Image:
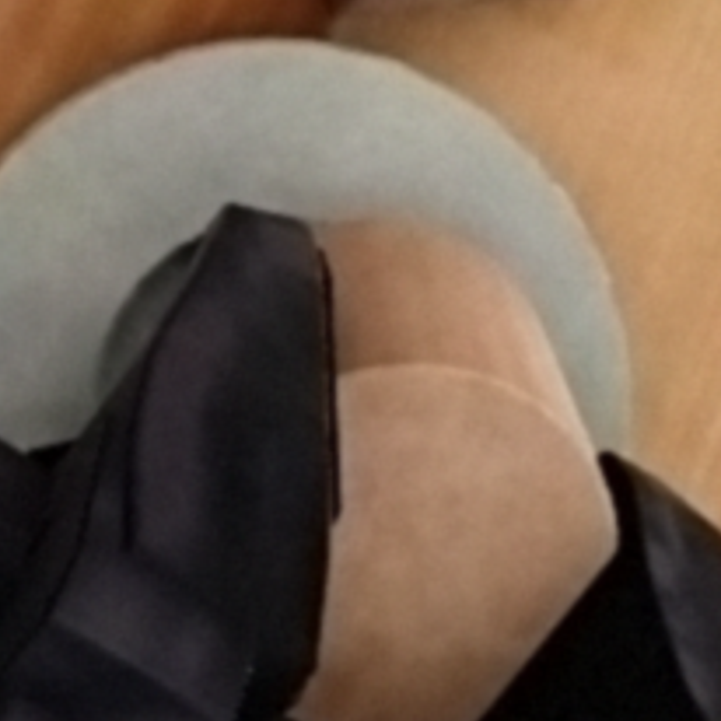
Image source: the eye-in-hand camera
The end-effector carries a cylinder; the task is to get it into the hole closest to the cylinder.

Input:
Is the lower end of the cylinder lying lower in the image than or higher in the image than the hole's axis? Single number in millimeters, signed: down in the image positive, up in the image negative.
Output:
-1

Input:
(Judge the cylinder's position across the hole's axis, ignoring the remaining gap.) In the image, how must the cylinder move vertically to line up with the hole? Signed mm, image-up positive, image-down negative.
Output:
-1 mm

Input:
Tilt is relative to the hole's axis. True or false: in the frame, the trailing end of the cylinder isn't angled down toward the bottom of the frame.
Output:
False

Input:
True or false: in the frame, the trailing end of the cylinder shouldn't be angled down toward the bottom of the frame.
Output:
True

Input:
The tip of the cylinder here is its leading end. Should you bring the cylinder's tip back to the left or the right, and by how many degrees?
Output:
The left, 7.7°

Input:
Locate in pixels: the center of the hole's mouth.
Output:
[283, 404]

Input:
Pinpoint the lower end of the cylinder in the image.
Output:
[372, 387]

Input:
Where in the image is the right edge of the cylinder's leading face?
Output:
[550, 397]

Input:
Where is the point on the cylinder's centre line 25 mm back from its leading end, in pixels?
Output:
[397, 543]

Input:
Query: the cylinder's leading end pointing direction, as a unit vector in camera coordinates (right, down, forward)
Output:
[-0.14, -0.25, 0.96]

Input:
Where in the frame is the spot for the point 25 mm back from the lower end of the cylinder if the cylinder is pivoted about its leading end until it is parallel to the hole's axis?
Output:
[457, 384]

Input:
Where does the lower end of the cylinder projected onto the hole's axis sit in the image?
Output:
[306, 404]

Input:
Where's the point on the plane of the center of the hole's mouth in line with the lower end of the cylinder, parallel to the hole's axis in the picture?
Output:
[346, 388]
